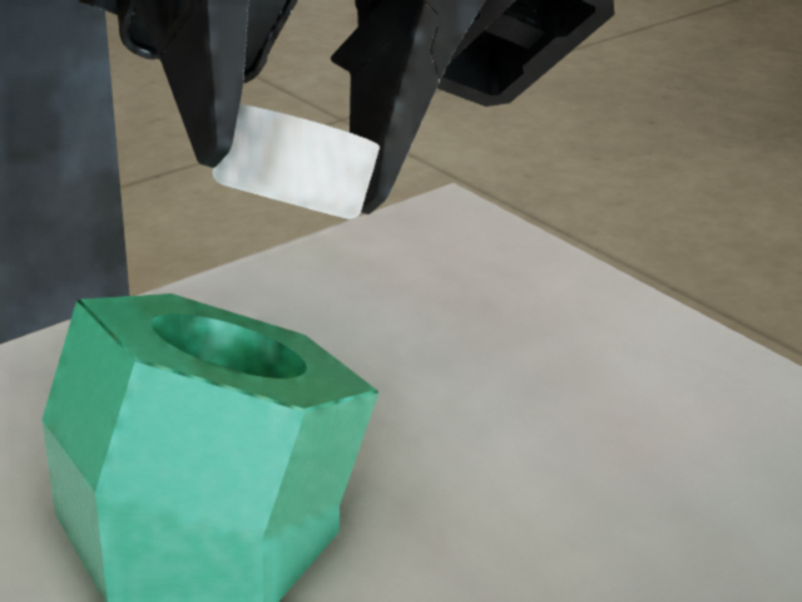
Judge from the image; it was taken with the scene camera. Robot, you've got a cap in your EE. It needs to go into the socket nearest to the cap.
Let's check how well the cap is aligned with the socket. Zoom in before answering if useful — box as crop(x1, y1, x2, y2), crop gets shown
crop(0, 0, 450, 450)
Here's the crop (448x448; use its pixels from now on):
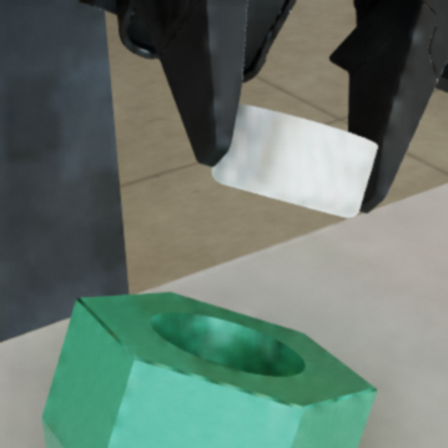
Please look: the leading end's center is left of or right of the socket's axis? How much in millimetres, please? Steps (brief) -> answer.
Leading end at (284, 200), socket at (230, 343)
Gap along the axis ≈ 36.7 mm
Pushed straight in, it lands at (240, 337)
Its miss has a component of 8.0 px right
Scale that way ≈ 4.03 px/mm
Offset = 8.0 / 4.03 = 2.0 mm
Answer: Right, 2.0 mm
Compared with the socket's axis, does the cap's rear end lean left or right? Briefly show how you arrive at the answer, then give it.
Leading end at (284, 200)
10 mm back along its center line: (295, 161)
If it were straight, that would be at (296, 162)
The difference has a component of 2.0 px left
At about 4.08 px/mm, that's 2.0 / 4.08 = 0.5 mm
Its rear end leans asin(0.5 / 10) = 3° that way, so its leading end points right
Answer: Left
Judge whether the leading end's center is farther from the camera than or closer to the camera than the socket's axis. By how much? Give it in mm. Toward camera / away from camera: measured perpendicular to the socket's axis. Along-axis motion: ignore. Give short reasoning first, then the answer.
Leading end at (284, 200), socket at (230, 343)
Gap along the axis ≈ 36.7 mm
Pushed straight in, it lands at (240, 337)
Its miss has a component of 8.8 px farther from the camera
Scale that way ≈ 1.05 px/mm
Offset = 8.8 / 1.05 = 8.4 mm
Answer: Farther, 8.4 mm
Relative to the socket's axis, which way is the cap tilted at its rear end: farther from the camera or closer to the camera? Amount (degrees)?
Farther, 8°
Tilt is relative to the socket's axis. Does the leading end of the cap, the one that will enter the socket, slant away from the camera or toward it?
toward
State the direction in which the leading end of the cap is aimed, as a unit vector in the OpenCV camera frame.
[-0.26, 0.96, 0.05]
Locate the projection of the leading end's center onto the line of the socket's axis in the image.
(275, 203)
